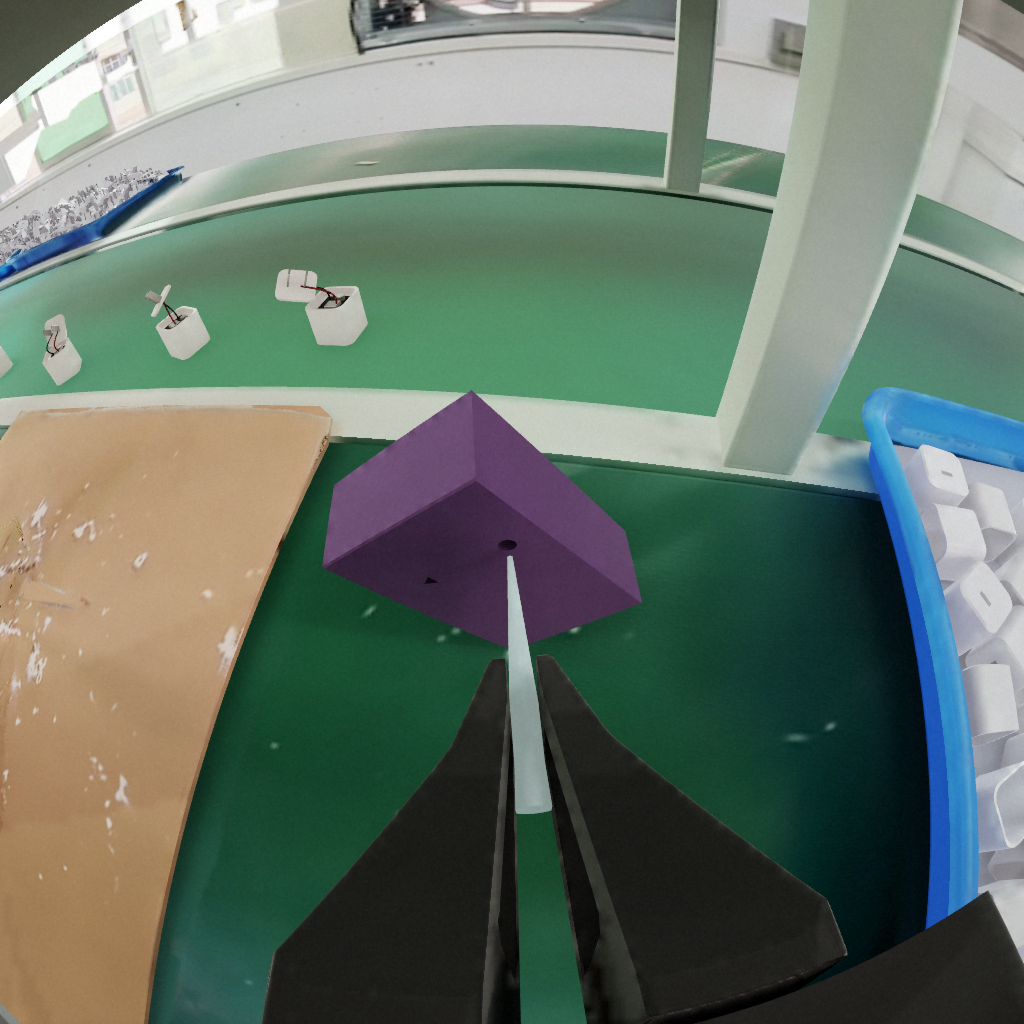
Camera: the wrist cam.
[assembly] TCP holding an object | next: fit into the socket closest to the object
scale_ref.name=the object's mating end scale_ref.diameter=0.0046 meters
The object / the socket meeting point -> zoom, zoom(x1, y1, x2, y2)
zoom(390, 500, 560, 670)
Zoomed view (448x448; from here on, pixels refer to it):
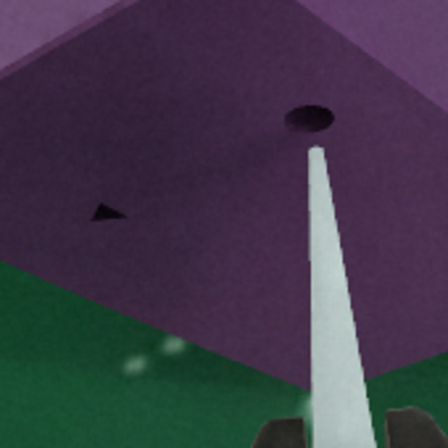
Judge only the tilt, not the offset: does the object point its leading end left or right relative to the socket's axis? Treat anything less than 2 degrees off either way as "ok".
ok
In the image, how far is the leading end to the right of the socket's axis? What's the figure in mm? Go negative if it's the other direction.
0.4
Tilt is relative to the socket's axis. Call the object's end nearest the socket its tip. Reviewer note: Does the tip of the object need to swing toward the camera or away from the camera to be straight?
The tip needs to swing 8° toward the camera.
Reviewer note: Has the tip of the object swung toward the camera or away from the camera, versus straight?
The tip has swung 8° away from the camera.
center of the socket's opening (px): (308, 119)
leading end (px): (316, 151)
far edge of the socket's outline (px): (310, 133)
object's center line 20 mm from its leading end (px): (332, 321)
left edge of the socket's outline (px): (282, 121)
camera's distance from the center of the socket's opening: 13.7 cm
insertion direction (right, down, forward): [-0.08, -0.81, 0.59]
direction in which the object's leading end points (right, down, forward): [-0.07, -0.71, 0.70]
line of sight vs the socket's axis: 58 degrees
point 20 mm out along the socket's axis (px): (325, 299)
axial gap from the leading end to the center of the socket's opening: 3.5 mm
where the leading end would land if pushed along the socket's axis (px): (313, 121)
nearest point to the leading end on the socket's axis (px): (311, 149)
